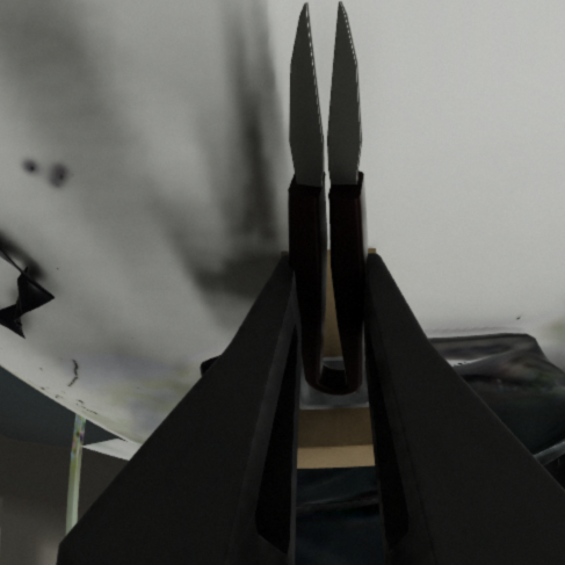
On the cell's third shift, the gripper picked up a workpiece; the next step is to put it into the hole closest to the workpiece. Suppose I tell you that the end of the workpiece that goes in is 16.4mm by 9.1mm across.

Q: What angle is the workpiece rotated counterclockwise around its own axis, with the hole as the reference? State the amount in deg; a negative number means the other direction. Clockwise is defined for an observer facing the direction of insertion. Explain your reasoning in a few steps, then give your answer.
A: Across its leading end, its midline runs from [320, 384] to [350, 387]
Matched to the hole, that would run from [320, 386] to [350, 385]
So it's rolled about 9° clockwise
=> -9
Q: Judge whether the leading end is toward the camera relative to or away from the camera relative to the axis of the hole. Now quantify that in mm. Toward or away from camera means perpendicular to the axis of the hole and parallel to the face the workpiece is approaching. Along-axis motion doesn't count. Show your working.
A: Leading end at [335, 385], hole at [334, 382]
Gap along the axis ≈ 3.7 mm
Pushed straight in, it lands at [335, 389]
Its miss has a component of 7.2 px toward the camera
Scale that way ≈ 3.04 px/mm
Offset = 7.2 / 3.04 = 2.4 mm
=> 2.4 mm toward
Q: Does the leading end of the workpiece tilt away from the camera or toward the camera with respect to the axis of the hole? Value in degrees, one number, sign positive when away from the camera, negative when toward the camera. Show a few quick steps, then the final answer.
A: If it were straight, the workpiece would be seen about 19° from end-on
It's seen about 29° from end-on
Its tail end leans 29 - 19 = 10° away from the camera, so its leading end points toward the camera
=> -10
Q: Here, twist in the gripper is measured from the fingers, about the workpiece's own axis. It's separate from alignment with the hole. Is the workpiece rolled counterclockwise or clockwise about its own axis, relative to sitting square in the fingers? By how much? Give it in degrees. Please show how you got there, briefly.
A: Across its leading end, its midline runs from [320, 384] to [350, 387]
Square in the fingers, that would run from [320, 385] to [350, 385]
So it's rolled about 8° clockwise
=> 8 degrees clockwise
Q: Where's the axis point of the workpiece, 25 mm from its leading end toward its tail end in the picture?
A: [332, 338]
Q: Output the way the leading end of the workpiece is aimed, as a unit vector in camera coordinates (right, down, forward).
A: [-0.03, 0.72, 0.69]
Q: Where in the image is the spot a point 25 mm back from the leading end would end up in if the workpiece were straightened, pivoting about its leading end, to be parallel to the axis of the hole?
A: [332, 353]
